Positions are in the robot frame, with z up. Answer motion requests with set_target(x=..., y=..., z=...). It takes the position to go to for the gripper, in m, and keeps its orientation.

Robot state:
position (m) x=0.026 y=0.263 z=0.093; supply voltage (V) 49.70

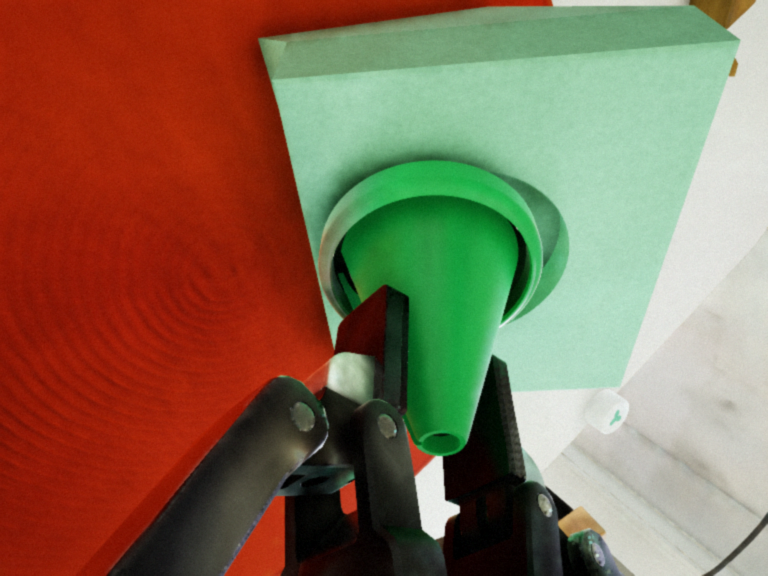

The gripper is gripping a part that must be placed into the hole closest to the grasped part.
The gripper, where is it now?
x=0.026 y=0.263 z=0.093
